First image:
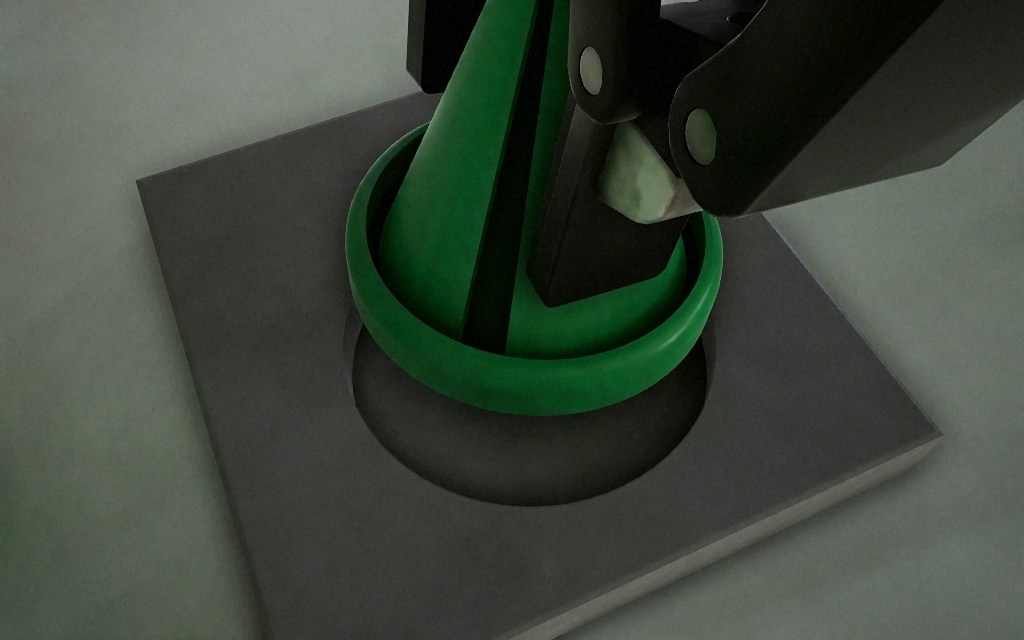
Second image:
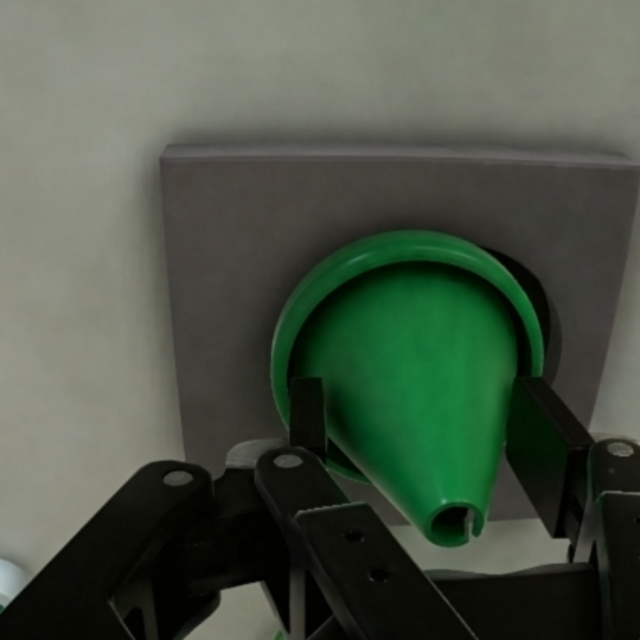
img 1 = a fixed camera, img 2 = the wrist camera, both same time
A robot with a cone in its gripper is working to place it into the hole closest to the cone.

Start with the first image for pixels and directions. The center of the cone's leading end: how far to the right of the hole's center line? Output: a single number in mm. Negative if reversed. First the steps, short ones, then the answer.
Leading end at [532, 259], hole at [529, 330]
Gap along the axis ≈ 6.6 mm
Pushed straight in, it lands at [532, 279]
Its miss has a component of 2.7 px to the right
Scale that way ≈ 5.12 px/mm
Offset = 2.7 / 5.12 = 0.5 mm
So: 0.5

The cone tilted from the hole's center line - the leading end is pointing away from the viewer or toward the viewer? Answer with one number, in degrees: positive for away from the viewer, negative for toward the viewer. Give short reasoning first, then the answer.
If it were straight, the cone would be seen about 38° from end-on
It's seen about 40° from end-on
Its back end leans 40 - 38 = 2° away from the viewer, so its leading end points toward the viewer
So: -2

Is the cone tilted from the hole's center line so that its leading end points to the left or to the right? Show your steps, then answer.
Leading end at [532, 259]
50 mm back along its center line: [556, 40]
If it were straight, that would be at [534, 49]
The difference has a component of 22.5 px to the right
At about 6.83 px/mm, that's 22.5 / 6.83 = 3.3 mm
Its back end leans asin(3.3 / 50) = 4° that way, so its leading end points to the left
So: left

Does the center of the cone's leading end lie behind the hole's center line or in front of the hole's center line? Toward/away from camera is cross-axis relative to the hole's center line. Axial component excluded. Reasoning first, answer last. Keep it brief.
The first image: leading end at [532, 259], hole at [529, 330]
The second image: leading end at [405, 358], hole at [439, 363]
Let g be the gap along the axis, d the offset away from the first image's camera, and s the offset to the right in the first image
s ≈ 0.5 mm
In the first image it looks 13.7 mm out along the axis: 0.55 g + 0.84 d = 13.7
In the second image it looks -4.1 mm out along the axis: 0.55 g - 0.61 d - 0.57 s = -4.1
Solving: g = 6.5 mm, d = 12.1 mm
So: behind
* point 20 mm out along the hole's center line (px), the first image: [529, 267]
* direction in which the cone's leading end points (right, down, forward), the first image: [-0.05, 0.59, 0.81]
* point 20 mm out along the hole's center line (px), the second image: [453, 404]
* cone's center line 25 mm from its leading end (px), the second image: [420, 406]
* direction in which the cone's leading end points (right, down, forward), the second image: [0.00, -0.39, 0.92]
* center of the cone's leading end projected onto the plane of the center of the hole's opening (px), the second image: [402, 345]

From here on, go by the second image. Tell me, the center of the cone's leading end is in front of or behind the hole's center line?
in front

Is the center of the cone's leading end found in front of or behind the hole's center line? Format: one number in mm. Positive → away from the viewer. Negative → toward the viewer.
-8.9
